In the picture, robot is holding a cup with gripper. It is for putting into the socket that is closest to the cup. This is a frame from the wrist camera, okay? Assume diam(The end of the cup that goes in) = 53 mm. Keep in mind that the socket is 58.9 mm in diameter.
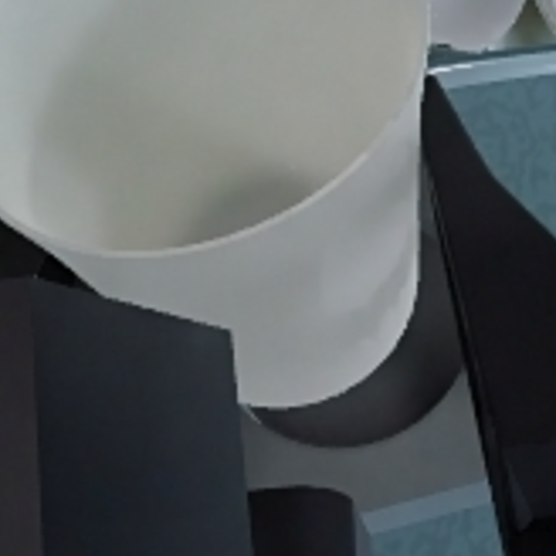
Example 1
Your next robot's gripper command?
Swing the cup's tail end 10 deg down in the image, pivoting on its leading end. Move the cup 5 mm right and 4 mm up in the image. Then push it straight in.
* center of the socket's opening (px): x=338, y=310
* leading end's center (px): x=289, y=289
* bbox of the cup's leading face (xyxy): [167, 184, 415, 409]
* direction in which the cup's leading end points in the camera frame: [0.21, 0.57, 0.80]
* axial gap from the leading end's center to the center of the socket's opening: 28 mm
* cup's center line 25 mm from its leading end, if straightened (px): x=259, y=245
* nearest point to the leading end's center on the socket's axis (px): x=314, y=270
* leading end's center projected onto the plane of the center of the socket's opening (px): x=315, y=328
